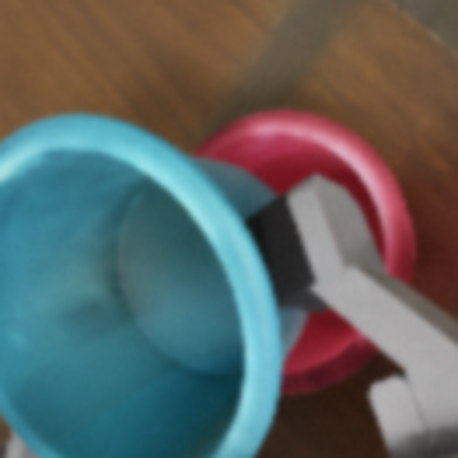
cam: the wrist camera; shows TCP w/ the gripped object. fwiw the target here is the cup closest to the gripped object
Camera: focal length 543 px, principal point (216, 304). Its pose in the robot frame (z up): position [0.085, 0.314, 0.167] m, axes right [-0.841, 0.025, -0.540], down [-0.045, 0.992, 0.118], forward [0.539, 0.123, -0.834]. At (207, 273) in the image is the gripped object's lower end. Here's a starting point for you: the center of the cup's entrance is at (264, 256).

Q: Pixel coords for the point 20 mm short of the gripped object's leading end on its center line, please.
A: (163, 294)
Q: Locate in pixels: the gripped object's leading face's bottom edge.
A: (227, 377)
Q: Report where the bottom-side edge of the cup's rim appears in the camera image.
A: (276, 375)
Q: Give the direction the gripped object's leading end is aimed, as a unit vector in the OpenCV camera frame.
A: [0.47, -0.27, 0.84]
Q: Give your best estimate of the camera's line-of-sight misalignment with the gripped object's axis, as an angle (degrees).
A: 32°
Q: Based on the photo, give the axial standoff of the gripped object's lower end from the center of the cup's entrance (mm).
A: 6.2 mm
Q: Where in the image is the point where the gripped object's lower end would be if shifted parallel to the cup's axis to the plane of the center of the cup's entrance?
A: (220, 272)
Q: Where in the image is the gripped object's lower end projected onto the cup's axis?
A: (251, 257)
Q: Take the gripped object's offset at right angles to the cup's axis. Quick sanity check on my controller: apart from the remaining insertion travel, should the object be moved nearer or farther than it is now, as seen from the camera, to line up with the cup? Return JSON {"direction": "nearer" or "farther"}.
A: {"direction": "nearer"}
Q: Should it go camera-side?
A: Yes.
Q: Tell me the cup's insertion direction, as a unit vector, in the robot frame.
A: [0.00, 0.00, -1.00]
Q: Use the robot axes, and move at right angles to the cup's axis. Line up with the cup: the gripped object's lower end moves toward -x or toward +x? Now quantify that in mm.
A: -x, 13.1 mm
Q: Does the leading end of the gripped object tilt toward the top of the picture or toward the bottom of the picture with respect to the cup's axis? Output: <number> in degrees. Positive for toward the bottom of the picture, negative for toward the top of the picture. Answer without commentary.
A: -9
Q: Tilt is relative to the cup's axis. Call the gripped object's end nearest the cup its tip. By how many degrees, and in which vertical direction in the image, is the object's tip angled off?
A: 9° up
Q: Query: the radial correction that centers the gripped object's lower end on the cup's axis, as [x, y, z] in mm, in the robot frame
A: [-13.1, -4.0, 0.0]
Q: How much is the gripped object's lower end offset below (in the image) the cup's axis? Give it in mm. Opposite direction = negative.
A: +2.7
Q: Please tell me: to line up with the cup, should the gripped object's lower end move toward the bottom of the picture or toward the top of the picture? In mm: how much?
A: up, 2.7 mm
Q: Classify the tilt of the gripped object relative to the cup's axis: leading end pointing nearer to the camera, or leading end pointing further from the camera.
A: further
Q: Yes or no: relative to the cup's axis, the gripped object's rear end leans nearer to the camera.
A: yes
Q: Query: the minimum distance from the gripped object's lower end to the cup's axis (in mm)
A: 13.7 mm
